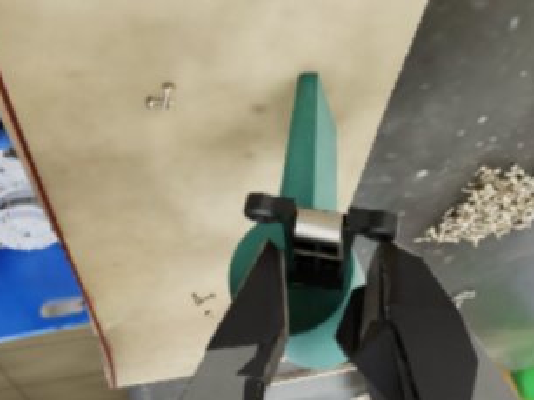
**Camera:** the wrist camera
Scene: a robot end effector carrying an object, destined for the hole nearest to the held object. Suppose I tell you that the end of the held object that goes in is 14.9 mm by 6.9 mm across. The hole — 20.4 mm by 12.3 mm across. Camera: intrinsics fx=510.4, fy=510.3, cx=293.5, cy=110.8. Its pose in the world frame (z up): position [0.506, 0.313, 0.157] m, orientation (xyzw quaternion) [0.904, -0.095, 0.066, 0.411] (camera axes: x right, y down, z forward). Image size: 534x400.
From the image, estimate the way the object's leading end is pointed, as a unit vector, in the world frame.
[-0.05, -0.98, -0.20]
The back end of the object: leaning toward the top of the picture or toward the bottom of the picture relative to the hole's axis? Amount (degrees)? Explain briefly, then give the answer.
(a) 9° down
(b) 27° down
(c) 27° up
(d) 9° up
Leading end at [316, 275]
30 mm back along its center line: [317, 246]
If it were straight, that would be at [287, 228]
The difference has a component of 19.2 px toward the bottom of the picture
At about 4.08 px/mm, that's 19.2 / 4.08 = 4.7 mm
Its back end leans asin(4.7 / 30) = 9° that way, so its leading end points toward the top of the picture
Answer: a
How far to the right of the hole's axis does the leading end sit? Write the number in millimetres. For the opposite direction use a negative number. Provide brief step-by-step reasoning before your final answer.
Leading end at [316, 275], hole at [289, 267]
Gap along the axis ≈ 8.2 mm
Pushed straight in, it lands at [323, 285]
Its miss has a component of 33.4 px to the right
Scale that way ≈ 3.31 px/mm
Offset = 33.4 / 3.31 = 10.1 mm
Answer: 10.1
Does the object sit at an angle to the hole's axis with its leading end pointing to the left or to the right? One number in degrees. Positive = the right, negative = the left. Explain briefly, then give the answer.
Leading end at [316, 275]
30 mm back along its center line: [317, 246]
If it were straight, that would be at [287, 228]
The difference has a component of 28.8 px to the right
At about 4.26 px/mm, that's 28.8 / 4.26 = 6.8 mm
Its back end leans asin(6.8 / 30) = 13° that way, so its leading end points to the left
Answer: -13
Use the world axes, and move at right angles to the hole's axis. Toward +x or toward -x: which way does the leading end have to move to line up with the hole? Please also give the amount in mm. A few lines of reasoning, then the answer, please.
Move to the right ≈ -10.1 mm, along [0.97, 0.14, 0.21]
Move toward the bottom of the picture ≈ -6.5 mm, along [-0.20, -0.03, 0.98]
x: -10.1 × 0.97 + -6.5 × -0.2 = -8.5 mm
Answer: -x, 8.5 mm
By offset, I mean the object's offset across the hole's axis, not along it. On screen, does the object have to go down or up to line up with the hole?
Up
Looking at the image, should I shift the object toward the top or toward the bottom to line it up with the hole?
Shift it toward the top of the image.
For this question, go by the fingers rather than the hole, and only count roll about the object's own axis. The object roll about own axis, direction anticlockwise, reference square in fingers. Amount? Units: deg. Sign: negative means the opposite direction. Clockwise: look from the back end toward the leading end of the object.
-8
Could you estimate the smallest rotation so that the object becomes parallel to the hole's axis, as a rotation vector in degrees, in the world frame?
[-11, -2, 11]
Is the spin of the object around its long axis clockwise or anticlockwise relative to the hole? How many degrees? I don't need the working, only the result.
Clockwise, 6°
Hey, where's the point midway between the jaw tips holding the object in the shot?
[317, 243]
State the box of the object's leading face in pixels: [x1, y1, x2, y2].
[288, 258, 344, 292]
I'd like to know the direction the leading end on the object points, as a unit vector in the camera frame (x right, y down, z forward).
[0.03, 0.50, 0.87]
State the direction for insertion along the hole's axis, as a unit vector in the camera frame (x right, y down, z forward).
[0.26, 0.61, 0.75]
